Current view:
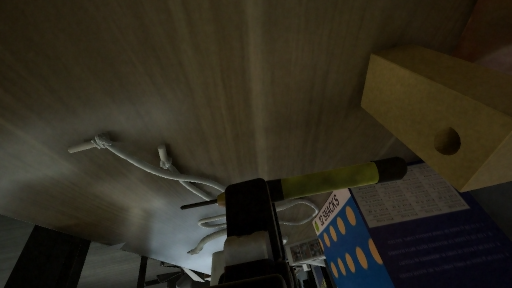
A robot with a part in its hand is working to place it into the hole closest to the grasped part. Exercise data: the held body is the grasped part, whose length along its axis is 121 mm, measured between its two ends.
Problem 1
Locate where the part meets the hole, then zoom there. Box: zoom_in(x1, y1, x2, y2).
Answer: zoom_in(252, 0, 512, 260)
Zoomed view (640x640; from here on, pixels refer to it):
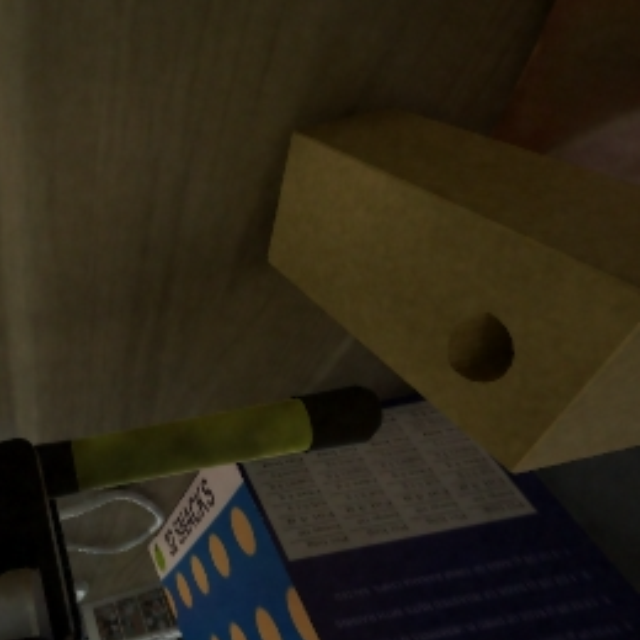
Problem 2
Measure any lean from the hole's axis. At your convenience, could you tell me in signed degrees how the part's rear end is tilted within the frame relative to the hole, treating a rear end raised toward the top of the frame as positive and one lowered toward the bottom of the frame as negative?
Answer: +4°
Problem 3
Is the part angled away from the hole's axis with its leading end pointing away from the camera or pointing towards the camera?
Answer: towards
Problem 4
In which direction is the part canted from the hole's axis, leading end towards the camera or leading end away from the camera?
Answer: towards
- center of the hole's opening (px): [478, 348]
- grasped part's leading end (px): [370, 411]
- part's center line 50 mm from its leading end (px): [118, 449]
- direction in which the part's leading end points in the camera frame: [0.98, -0.17, -0.13]
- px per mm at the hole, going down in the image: 5.2
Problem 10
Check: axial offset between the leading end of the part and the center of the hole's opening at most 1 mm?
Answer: no
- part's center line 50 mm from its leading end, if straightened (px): [125, 468]
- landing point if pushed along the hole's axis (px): [493, 383]
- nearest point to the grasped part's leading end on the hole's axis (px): [357, 376]
